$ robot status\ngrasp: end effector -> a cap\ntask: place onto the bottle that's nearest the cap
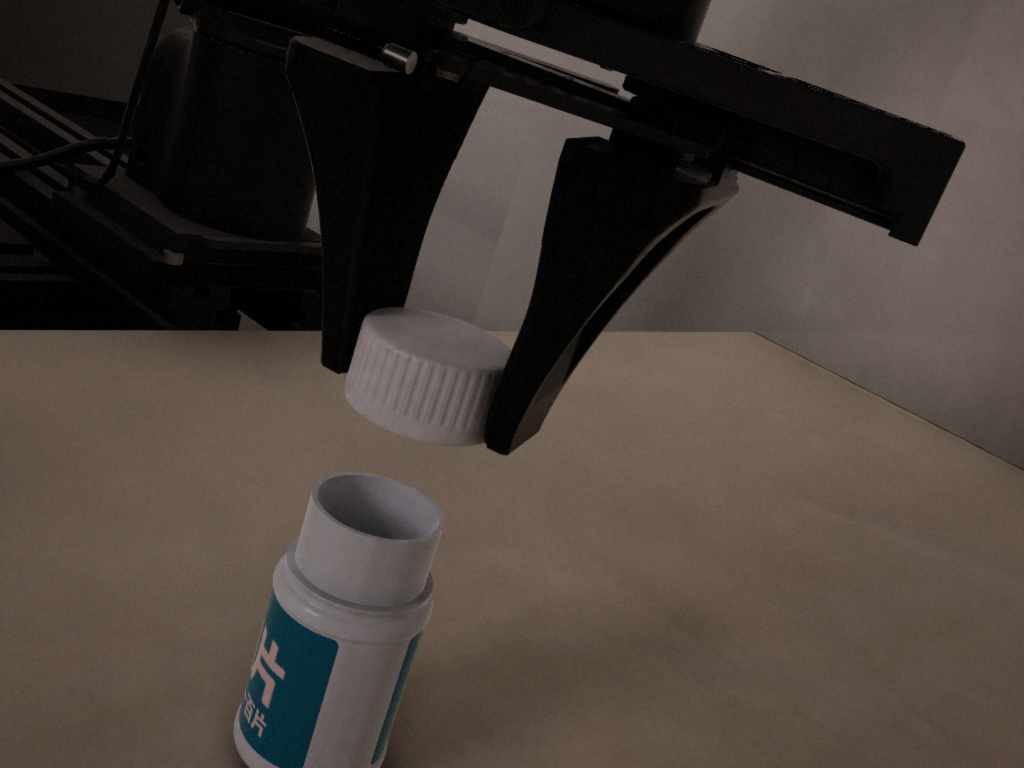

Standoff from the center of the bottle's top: 22.5 mm
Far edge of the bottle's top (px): (388, 477)
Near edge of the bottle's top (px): (369, 537)
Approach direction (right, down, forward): [-0.30, 0.90, 0.32]
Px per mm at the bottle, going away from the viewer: 2.0
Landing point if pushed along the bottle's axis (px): (394, 495)
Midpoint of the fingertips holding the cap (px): (429, 396)
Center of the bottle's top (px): (379, 505)
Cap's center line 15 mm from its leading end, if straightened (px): (439, 349)
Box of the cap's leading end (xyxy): [343, 375, 496, 447]
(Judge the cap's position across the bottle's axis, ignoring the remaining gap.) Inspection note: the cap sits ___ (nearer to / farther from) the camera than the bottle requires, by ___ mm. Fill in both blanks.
Farther from, 7.2 mm
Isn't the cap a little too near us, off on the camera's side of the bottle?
No
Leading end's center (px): (420, 409)
